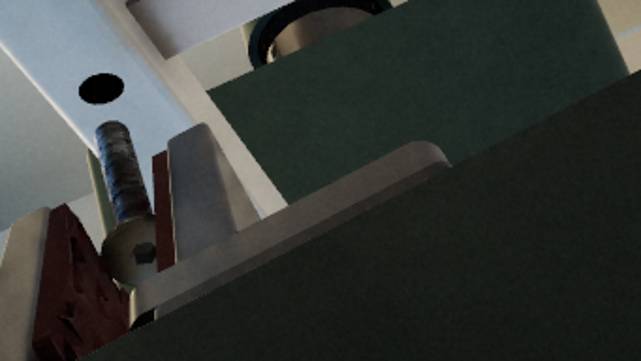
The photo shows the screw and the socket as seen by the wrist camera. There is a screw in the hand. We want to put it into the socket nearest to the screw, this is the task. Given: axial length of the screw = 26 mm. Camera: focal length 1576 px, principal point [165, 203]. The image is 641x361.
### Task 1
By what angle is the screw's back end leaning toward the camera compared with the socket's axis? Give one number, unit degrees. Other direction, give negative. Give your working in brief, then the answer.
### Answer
Leading end at [110, 133]
20 mm back along its center line: [136, 224]
If it were straight, that would be at [135, 255]
The difference has a component of 25.5 px toward the camera
At about 4.8 px/mm, that's 25.5 / 4.8 = 5.3 mm
Its back end leans asin(5.3 / 20) = 15° that way, so its leading end points away from the camera
Final answer: +15

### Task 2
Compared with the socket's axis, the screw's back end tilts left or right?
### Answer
Right

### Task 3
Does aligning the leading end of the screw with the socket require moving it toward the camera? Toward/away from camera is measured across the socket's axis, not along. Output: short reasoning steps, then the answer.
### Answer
Leading end at [110, 133], socket at [101, 88]
Gap along the axis ≈ 11.4 mm
Pushed straight in, it lands at [97, 70]
Its miss has a component of 18.9 px toward the camera
Scale that way ≈ 4.92 px/mm
Offset = 18.9 / 4.92 = 3.8 mm
Final answer: No
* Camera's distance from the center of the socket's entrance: 21.7 cm
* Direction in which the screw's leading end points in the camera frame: [-0.18, -0.59, 0.79]
